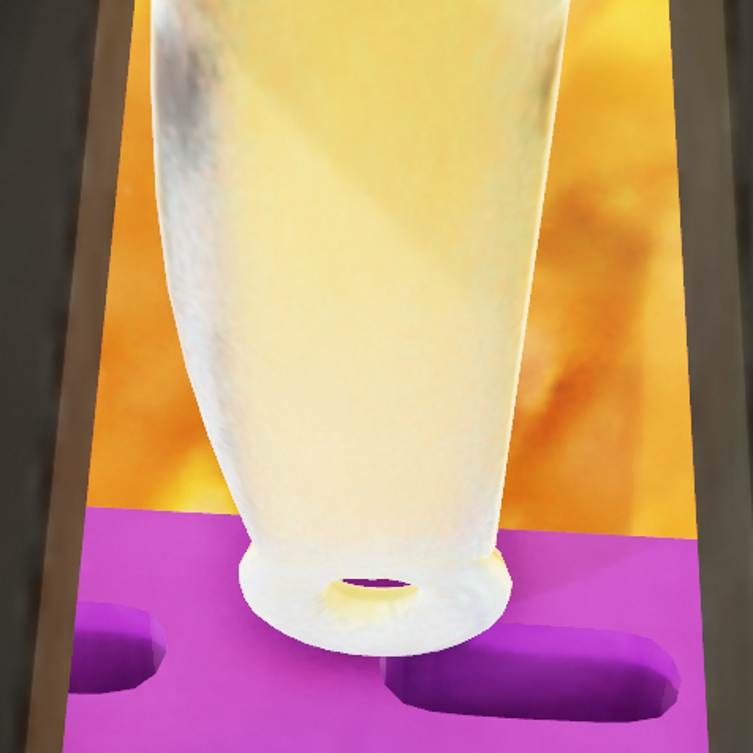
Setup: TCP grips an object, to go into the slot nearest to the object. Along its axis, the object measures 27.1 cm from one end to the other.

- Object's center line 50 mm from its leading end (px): (380, 286)
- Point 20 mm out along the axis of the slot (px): (551, 518)
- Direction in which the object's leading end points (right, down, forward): [-0.02, 0.63, 0.77]
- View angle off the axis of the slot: 36.7 degrees
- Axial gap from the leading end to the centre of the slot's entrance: 3 mm
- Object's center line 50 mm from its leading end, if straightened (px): (392, 177)
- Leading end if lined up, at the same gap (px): (533, 647)
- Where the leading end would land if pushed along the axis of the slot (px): (373, 664)
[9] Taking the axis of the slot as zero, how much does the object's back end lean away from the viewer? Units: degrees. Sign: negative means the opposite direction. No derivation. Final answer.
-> -11.5
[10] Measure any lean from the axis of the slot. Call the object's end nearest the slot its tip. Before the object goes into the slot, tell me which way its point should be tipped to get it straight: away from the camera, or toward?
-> Toward
